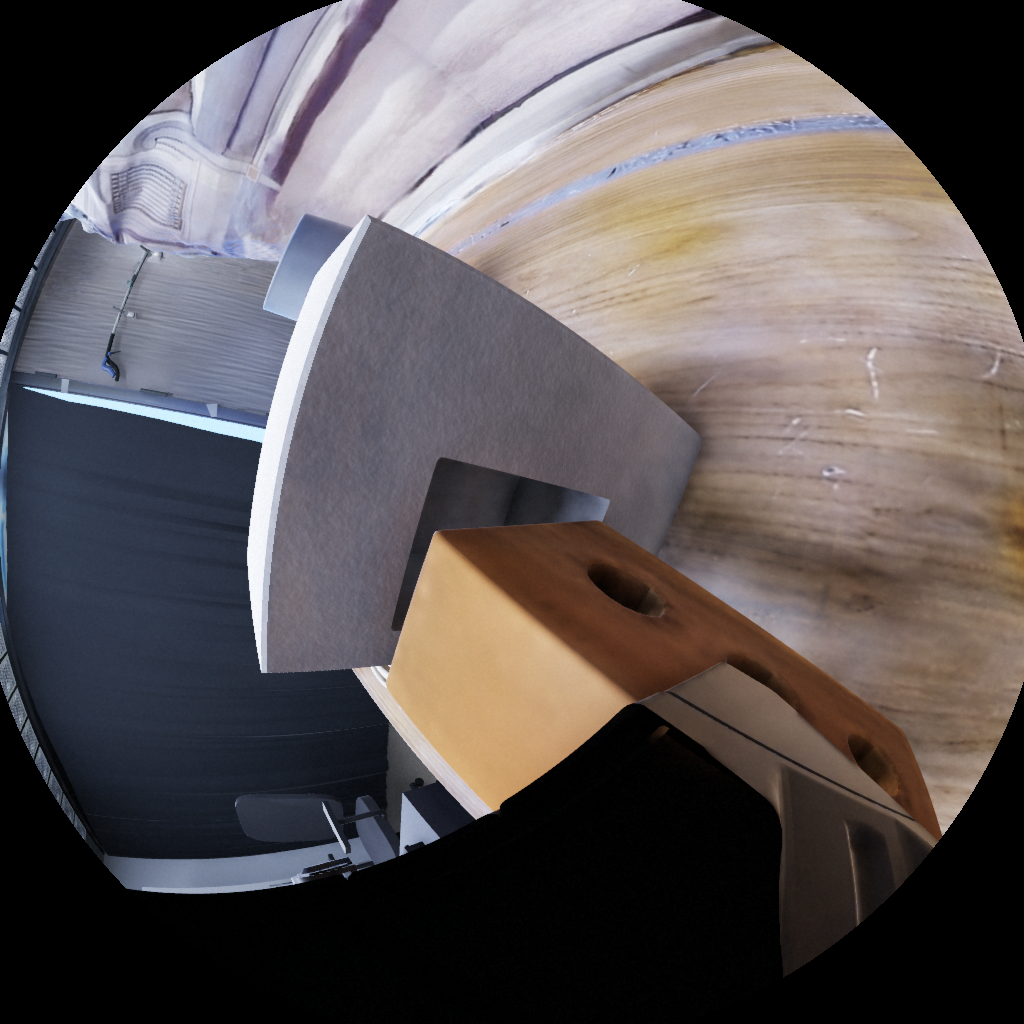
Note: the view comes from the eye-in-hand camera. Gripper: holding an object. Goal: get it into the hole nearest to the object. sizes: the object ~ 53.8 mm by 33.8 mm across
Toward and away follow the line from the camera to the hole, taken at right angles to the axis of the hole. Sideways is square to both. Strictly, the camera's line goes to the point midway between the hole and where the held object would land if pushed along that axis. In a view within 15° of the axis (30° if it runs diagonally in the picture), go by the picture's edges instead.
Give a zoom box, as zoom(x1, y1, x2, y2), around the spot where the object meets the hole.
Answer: zoom(170, 290, 680, 800)
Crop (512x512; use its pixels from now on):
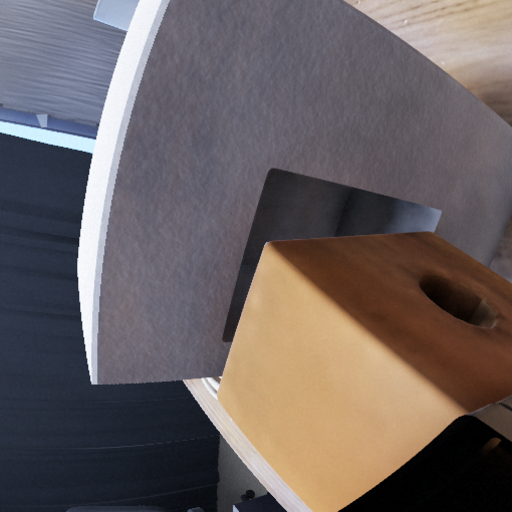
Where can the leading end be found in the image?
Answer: (337, 302)
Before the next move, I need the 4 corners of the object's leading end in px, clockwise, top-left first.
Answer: (260, 238), (429, 229), (374, 332), (211, 395)
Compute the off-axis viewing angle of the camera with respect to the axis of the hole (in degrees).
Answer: 50°
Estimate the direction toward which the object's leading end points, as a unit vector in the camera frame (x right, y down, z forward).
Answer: [-0.69, -0.49, 0.54]
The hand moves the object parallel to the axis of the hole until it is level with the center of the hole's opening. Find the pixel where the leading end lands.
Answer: (313, 281)
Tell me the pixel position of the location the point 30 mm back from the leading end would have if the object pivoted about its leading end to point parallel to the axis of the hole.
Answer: (447, 390)
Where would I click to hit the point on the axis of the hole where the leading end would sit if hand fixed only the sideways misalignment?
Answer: (375, 286)
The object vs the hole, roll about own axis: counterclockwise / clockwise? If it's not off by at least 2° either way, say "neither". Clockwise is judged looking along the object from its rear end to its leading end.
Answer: counterclockwise
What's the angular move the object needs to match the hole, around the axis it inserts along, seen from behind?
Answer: 3 degrees clockwise
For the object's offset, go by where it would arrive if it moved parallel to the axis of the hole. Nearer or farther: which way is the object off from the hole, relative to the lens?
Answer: Nearer
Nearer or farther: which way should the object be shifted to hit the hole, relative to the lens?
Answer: Farther
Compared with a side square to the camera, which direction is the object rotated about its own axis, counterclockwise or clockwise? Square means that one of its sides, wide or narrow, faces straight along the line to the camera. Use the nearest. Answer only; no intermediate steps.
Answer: counterclockwise
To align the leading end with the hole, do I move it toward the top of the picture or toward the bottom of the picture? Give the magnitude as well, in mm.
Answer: up, 8 mm
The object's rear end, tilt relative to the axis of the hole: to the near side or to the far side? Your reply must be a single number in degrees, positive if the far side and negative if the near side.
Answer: 13
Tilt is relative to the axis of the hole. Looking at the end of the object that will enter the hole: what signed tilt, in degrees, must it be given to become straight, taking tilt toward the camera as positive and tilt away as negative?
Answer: -13°
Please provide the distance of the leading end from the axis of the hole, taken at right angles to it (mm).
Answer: 10 mm
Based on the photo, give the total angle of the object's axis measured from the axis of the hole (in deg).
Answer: 13°
